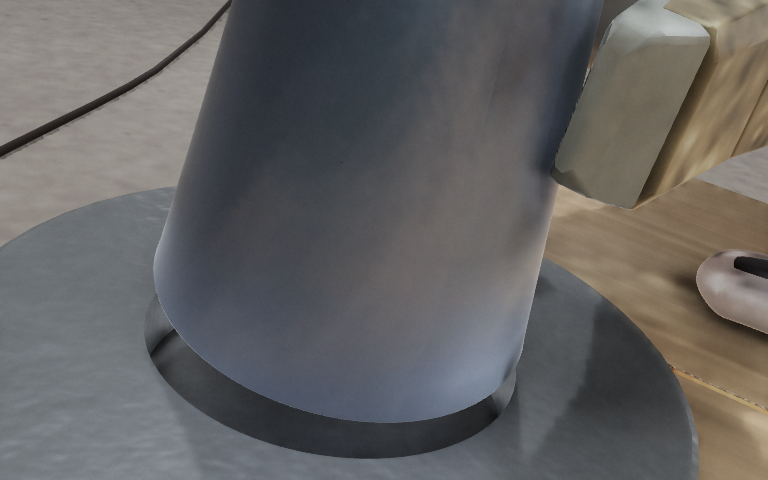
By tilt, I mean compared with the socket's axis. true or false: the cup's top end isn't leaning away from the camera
true

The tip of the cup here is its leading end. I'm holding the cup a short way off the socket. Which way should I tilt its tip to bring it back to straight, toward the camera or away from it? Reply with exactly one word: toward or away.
toward

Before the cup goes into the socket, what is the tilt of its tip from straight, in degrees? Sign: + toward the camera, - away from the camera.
-6.4°

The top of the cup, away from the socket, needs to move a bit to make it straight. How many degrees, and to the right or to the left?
4.0° to the left

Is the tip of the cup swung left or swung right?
It's swung left.
